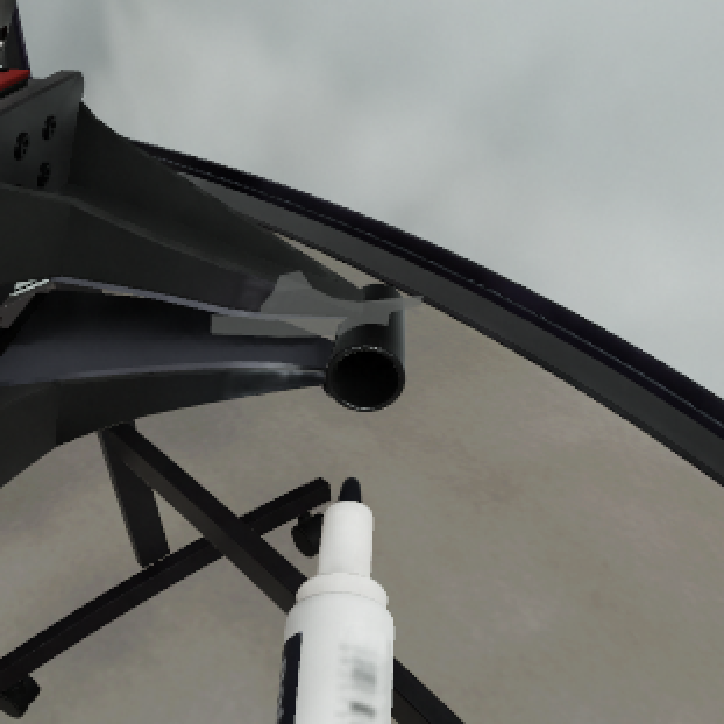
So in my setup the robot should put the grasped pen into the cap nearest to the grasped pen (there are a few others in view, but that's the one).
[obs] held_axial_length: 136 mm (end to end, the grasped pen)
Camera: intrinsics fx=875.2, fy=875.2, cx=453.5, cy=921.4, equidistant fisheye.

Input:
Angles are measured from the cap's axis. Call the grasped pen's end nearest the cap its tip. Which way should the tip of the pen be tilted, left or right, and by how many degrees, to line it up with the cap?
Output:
Right, 2 degrees
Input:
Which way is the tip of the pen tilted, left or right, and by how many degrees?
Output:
Left, 2 degrees
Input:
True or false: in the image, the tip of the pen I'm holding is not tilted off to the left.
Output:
False
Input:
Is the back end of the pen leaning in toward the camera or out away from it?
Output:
away
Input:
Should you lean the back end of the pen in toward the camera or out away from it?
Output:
toward
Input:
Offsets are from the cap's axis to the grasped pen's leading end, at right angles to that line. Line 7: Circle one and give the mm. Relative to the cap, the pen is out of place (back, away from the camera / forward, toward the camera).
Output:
Back, away from the camera, 2 mm
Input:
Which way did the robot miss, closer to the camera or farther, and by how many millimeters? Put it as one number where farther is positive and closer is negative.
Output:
+2 mm
